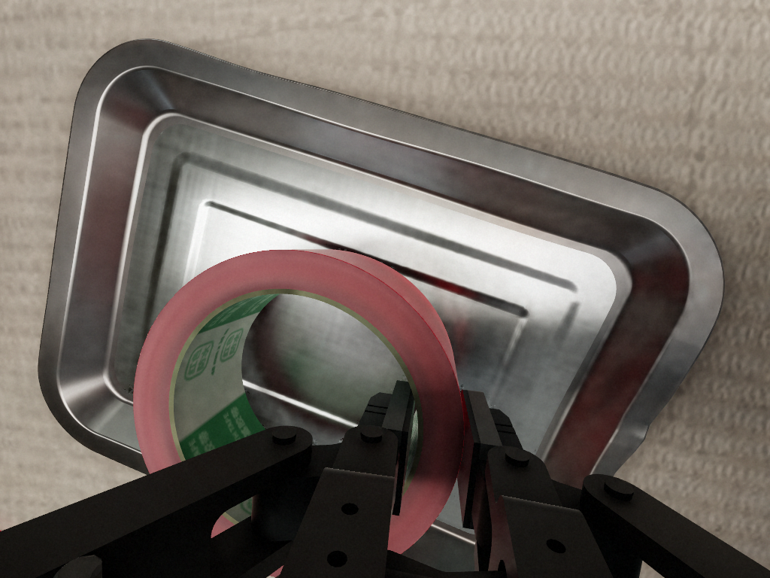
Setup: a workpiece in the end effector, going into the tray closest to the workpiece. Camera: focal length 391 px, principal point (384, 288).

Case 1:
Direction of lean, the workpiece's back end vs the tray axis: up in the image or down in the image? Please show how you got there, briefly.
Leading end at (328, 374)
30 mm back along its center line: (304, 403)
If it were straight, that would be at (301, 409)
The difference has a component of 6.3 px up in the image
At about 2.84 px/mm, that's 6.3 / 2.84 = 2.2 mm
Its back end leans asin(2.2 / 30) = 4° that way, so its leading end points down in the image
So: up
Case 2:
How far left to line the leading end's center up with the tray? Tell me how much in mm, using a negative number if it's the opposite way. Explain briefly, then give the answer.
Leading end at (328, 374), tray at (323, 343)
Gap along the axis ≈ 4.5 mm
Pushed straight in, it lands at (331, 370)
Its miss has a component of 8.0 px right
Scale that way ≈ 2.34 px/mm
Offset = 8.0 / 2.34 = 3.4 mm
So: 3.4
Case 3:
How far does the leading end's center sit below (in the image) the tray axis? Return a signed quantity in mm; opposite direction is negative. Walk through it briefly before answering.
Leading end at (328, 374), tray at (323, 343)
Gap along the axis ≈ 4.5 mm
Pushed straight in, it lands at (331, 370)
Its miss has a component of 26.3 px down in the image
Scale that way ≈ 2.31 px/mm
Offset = 26.3 / 2.31 = 11.4 mm
So: 11.4
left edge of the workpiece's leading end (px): (211, 368)
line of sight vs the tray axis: 25°
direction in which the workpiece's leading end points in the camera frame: [0.12, -0.10, 0.99]
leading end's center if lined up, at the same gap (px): (319, 347)
